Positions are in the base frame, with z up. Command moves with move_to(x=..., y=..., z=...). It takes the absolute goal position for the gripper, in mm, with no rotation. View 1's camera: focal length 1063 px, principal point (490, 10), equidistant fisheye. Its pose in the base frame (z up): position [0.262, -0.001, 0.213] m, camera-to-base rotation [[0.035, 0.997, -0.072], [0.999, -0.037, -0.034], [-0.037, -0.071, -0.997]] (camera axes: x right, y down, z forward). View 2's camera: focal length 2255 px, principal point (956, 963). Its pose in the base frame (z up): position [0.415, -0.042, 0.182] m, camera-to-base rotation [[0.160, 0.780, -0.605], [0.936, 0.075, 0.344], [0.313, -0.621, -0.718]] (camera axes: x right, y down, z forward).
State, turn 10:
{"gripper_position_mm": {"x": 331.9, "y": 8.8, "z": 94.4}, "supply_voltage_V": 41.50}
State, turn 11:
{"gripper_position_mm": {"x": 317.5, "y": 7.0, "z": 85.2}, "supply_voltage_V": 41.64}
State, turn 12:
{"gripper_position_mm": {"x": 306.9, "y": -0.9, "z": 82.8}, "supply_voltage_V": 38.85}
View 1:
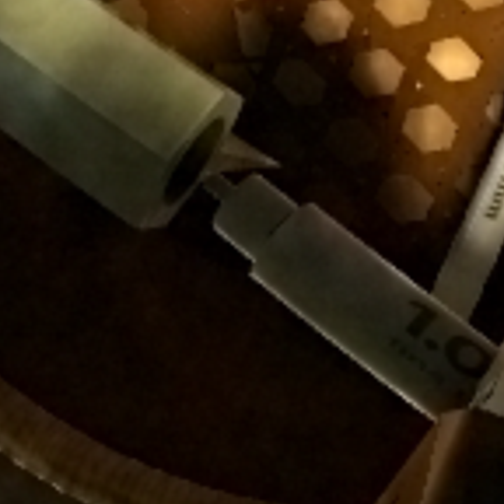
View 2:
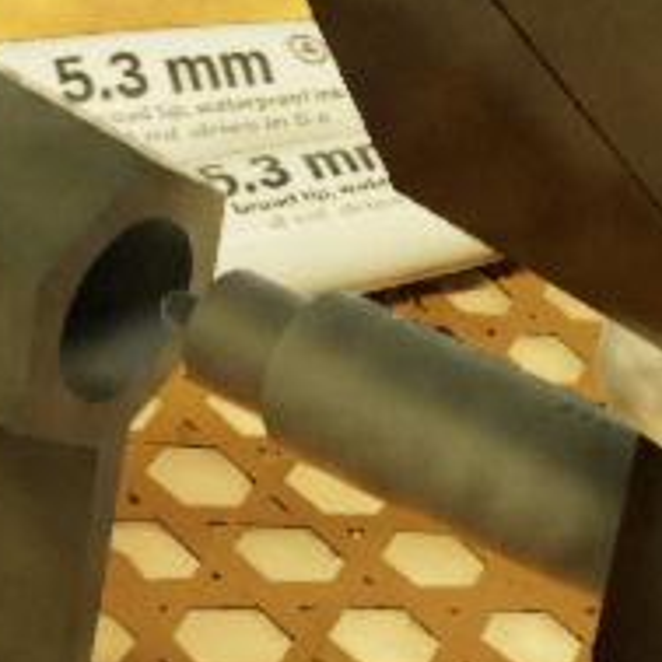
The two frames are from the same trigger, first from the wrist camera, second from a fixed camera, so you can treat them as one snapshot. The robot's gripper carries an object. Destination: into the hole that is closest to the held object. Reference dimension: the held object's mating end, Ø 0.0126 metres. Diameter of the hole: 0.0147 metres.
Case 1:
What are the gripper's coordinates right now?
{"x": 306.9, "y": -0.9, "z": 82.8}
